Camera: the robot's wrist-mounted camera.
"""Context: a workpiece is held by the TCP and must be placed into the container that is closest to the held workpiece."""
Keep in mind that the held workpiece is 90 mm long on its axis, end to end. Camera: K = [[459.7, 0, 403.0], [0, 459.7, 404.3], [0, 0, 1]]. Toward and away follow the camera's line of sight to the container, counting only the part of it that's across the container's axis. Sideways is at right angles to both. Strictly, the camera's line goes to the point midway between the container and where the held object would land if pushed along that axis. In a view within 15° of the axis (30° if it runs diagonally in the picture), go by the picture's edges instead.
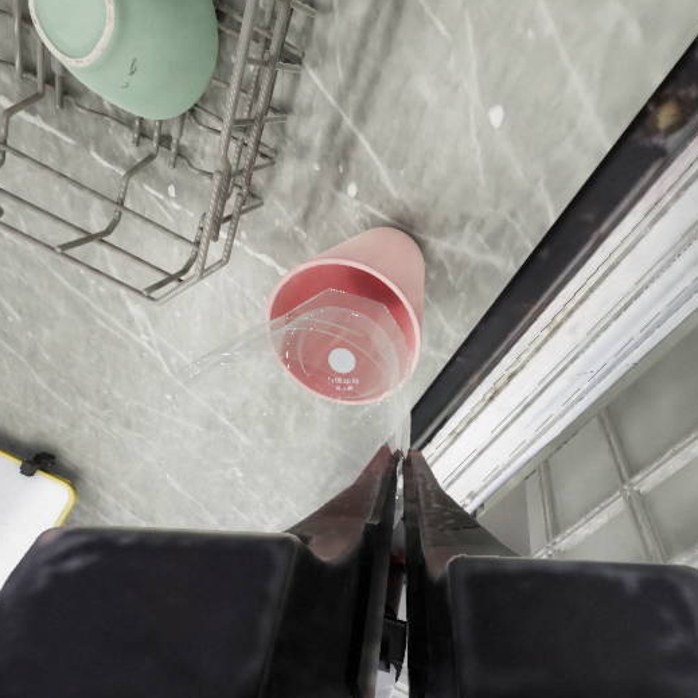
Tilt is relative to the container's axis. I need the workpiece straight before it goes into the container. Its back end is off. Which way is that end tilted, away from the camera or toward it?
Toward the camera.
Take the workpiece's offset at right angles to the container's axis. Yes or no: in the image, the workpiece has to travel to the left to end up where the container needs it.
Yes
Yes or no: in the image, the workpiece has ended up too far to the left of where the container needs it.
No
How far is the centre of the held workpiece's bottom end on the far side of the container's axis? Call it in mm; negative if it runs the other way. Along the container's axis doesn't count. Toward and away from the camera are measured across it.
-12
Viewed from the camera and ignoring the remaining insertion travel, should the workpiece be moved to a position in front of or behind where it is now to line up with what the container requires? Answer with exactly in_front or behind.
behind
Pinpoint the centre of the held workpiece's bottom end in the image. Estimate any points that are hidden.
x=345, y=355
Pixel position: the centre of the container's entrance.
x=341, y=338
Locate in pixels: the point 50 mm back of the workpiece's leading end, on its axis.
x=314, y=408
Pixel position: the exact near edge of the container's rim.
x=377, y=277
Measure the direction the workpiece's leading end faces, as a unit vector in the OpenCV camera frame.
[0.13, -0.51, 0.85]
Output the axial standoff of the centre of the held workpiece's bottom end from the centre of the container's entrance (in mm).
31 mm
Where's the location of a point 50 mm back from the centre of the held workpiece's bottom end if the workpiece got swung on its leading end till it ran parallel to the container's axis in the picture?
x=311, y=414
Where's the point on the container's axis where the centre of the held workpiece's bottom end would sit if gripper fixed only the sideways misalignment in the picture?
x=324, y=366
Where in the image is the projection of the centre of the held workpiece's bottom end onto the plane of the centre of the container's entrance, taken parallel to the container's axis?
x=360, y=328
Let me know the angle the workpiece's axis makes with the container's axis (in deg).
4°
